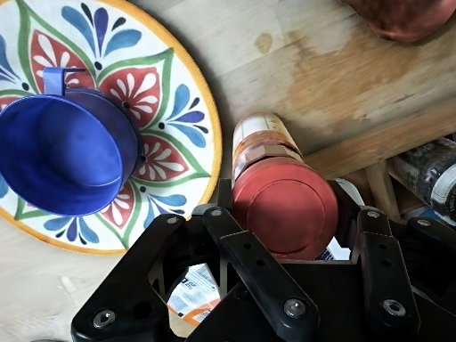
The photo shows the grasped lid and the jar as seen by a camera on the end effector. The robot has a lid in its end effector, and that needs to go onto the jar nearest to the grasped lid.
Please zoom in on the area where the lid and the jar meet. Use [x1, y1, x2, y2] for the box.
[170, 90, 350, 270]
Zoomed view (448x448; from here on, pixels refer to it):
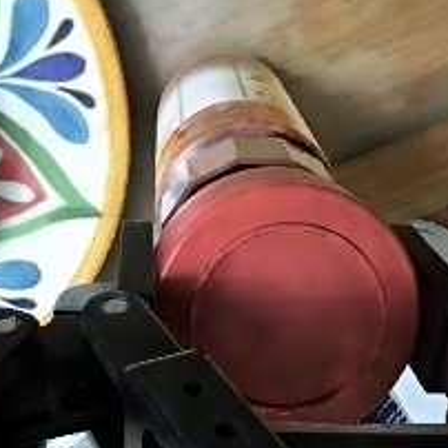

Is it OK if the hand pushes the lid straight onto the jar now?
No. Tilt the lid's rear end 5° to the left and 13° further from the camera, pivoting on its leading end. Move the lid 0.8 mm nearer to the camera. Then guide it straight on.
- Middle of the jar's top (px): [257, 248]
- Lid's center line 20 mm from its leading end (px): [288, 319]
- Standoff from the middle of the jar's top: 18.8 mm
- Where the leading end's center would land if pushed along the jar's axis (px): [258, 251]
